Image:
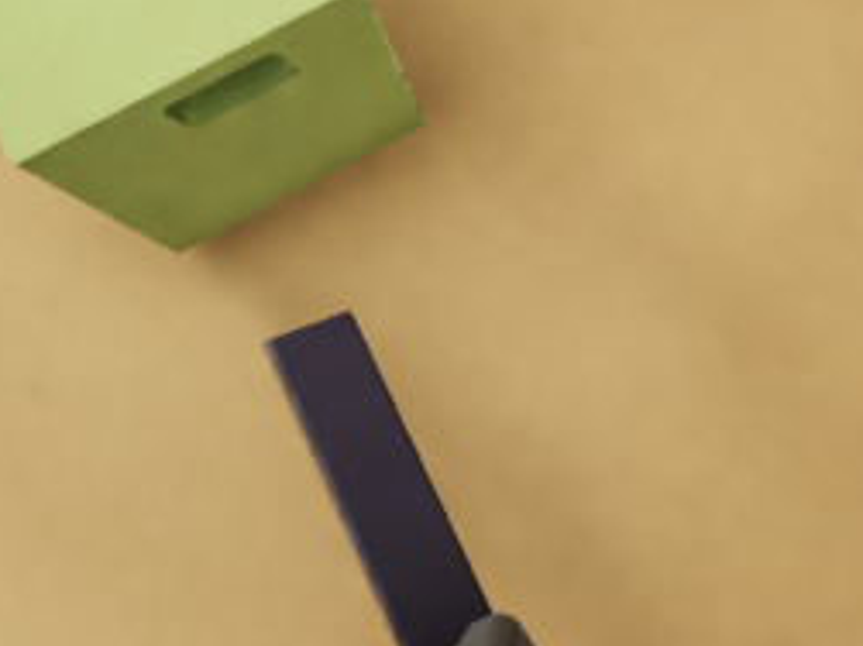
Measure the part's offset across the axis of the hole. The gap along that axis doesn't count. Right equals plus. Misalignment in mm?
-3 mm
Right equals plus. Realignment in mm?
3 mm
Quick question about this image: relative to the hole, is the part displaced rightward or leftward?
It's displaced leftward.
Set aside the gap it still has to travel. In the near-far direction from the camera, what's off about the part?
It's too near the camera.
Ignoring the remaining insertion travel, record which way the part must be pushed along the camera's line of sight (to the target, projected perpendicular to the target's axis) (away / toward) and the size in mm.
Away, 3 mm
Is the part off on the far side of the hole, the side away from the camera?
No
